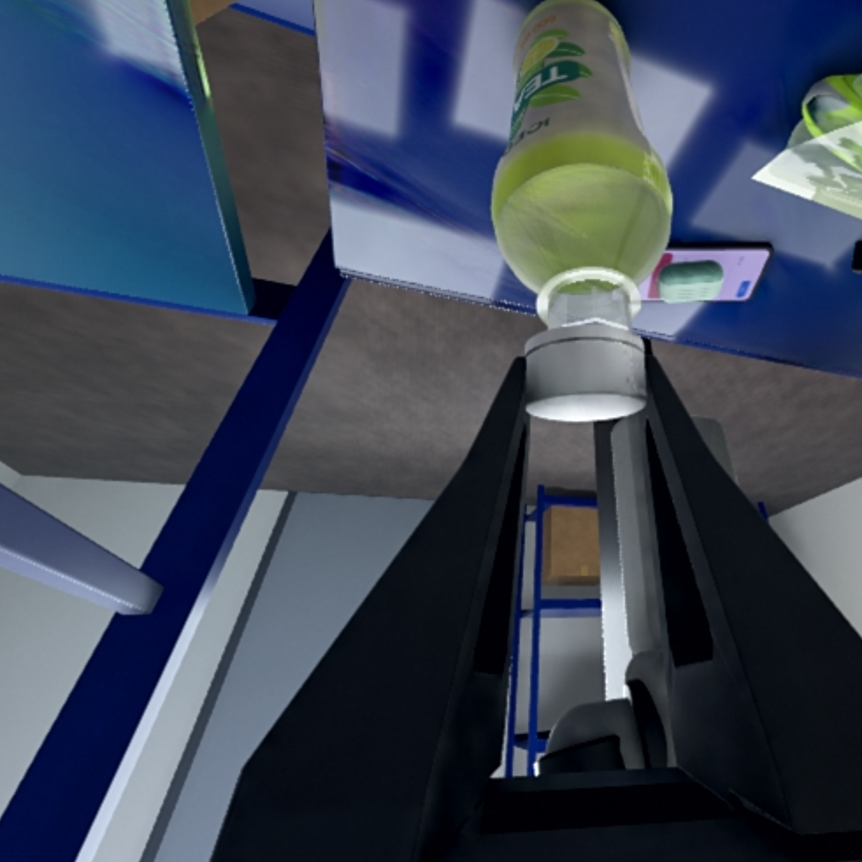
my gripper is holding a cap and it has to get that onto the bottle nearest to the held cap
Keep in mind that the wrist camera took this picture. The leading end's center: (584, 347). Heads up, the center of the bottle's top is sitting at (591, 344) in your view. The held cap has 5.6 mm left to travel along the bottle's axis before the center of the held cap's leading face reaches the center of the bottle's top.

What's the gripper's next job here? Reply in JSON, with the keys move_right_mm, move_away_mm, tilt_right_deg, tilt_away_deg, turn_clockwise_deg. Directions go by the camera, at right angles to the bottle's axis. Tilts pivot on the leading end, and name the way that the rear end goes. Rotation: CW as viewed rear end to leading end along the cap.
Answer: {"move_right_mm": 1.9, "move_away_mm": 6.9, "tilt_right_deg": 1, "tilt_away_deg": -14, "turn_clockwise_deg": 0}
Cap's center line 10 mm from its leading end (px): (585, 385)
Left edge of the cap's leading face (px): (525, 350)
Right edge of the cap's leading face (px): (642, 345)
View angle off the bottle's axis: 56 degrees
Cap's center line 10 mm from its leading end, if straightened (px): (585, 381)
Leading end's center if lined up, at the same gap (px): (592, 361)
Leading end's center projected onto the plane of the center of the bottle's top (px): (583, 330)
